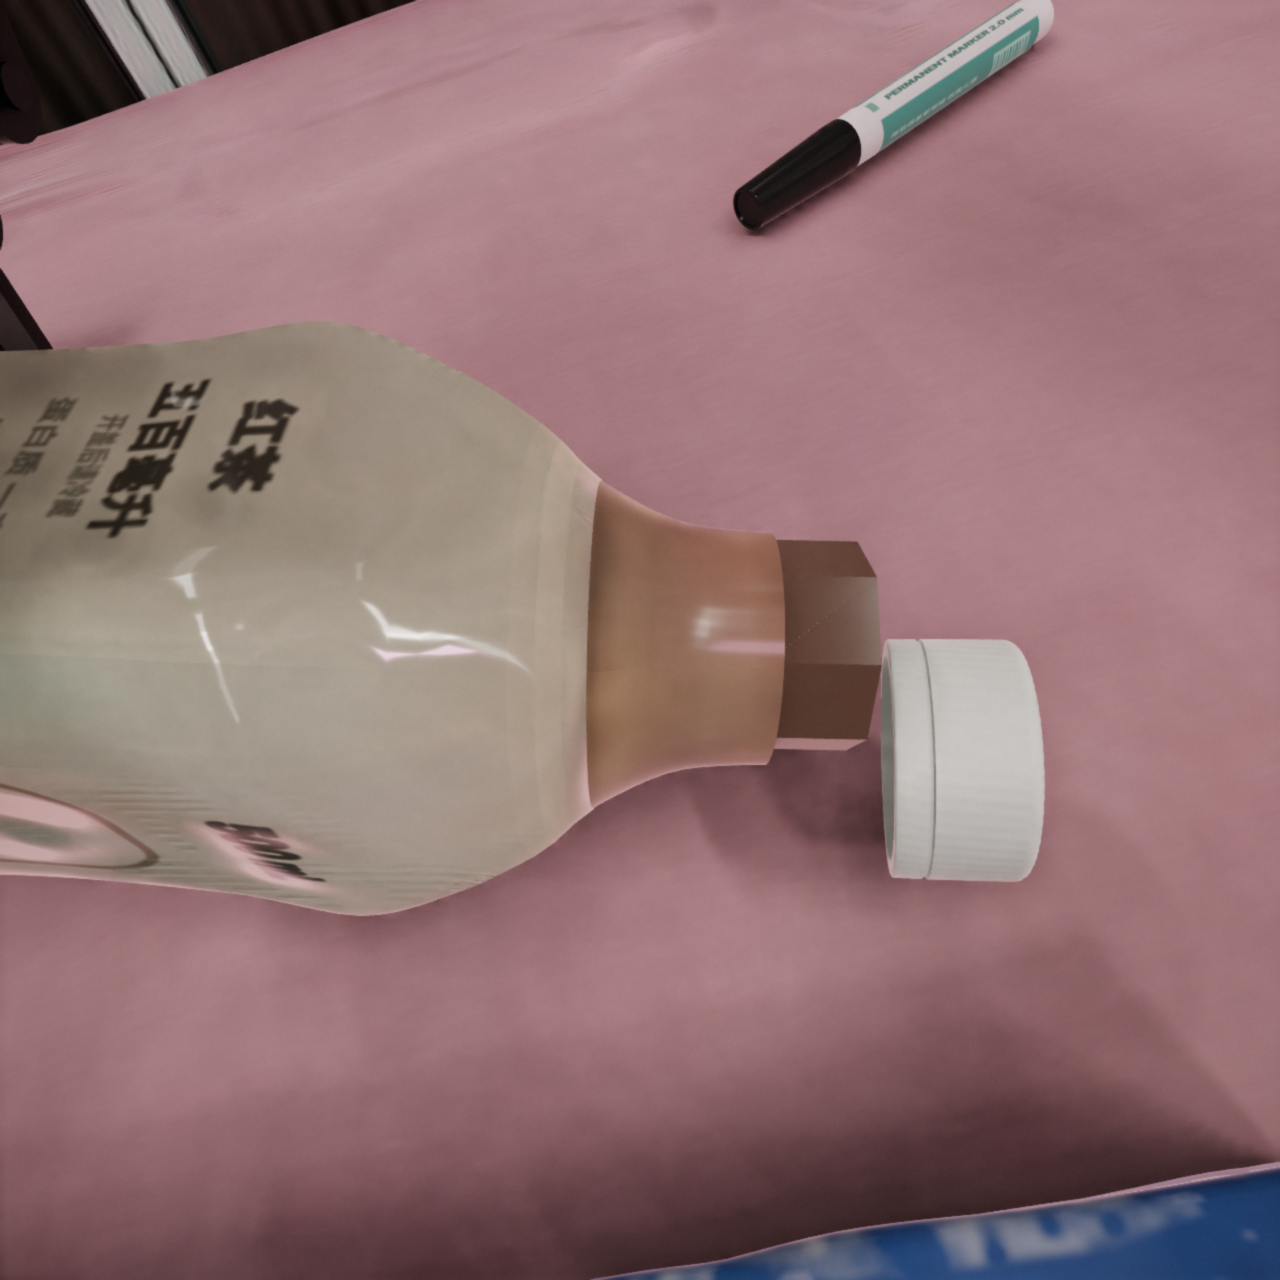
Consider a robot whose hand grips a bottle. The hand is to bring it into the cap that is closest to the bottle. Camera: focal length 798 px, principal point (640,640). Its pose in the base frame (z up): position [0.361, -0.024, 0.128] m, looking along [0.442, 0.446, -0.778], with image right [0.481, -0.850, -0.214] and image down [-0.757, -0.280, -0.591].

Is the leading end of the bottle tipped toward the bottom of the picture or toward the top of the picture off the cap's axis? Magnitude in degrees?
1° down
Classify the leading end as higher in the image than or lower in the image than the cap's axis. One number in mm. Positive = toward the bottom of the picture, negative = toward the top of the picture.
-13.7
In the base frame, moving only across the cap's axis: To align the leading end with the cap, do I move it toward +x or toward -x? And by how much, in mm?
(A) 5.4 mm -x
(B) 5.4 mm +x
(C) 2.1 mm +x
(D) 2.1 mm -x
A
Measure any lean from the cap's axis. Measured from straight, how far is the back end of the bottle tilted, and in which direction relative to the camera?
14°, toward the camera
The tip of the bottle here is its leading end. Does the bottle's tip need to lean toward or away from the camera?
It needs to lean toward the camera.
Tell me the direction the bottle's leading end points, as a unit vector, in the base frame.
[0.46, -0.86, -0.22]
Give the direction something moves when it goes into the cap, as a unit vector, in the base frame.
[0.37, -0.93, -0.01]
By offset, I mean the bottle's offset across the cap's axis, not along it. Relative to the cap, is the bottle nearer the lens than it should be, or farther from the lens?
Nearer
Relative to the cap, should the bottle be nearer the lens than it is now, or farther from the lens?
Farther
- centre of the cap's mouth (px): (887,755)
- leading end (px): (851,647)
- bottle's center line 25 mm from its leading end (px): (647,642)
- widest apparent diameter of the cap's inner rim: 206 px
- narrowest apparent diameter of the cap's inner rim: 13 px
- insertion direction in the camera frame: [0.97, -0.01, -0.24]
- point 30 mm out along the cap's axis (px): (666,751)
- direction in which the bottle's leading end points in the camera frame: [1.00, 0.03, -0.01]
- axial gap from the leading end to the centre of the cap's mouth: 4.5 mm
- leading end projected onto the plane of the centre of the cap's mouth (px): (890,647)
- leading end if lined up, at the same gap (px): (851,755)
